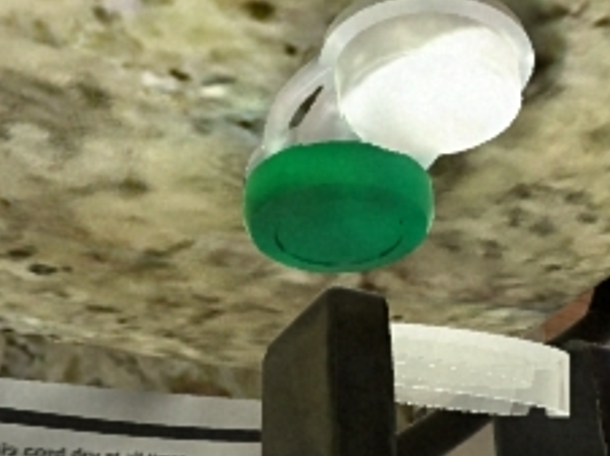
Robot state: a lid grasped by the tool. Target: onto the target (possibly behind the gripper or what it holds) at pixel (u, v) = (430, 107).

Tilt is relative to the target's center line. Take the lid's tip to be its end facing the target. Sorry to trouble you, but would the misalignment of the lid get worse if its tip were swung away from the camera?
No

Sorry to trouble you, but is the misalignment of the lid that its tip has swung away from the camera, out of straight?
No

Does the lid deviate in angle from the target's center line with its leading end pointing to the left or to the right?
right

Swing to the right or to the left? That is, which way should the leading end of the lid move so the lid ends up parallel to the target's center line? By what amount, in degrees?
left, 12°

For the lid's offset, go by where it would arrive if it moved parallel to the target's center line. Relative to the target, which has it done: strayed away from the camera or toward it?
away

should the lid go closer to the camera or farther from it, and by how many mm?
closer to the camera, 6 mm

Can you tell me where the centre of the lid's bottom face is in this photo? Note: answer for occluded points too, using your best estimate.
(446, 343)

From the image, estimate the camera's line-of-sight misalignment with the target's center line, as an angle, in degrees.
52°

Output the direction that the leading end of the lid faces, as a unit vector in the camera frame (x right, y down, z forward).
[0.13, -0.95, 0.29]

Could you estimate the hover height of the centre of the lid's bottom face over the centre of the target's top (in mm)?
35 mm

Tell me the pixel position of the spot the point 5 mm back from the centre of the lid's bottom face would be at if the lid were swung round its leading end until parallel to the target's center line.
(450, 379)

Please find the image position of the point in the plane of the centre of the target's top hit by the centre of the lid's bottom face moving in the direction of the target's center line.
(426, 130)
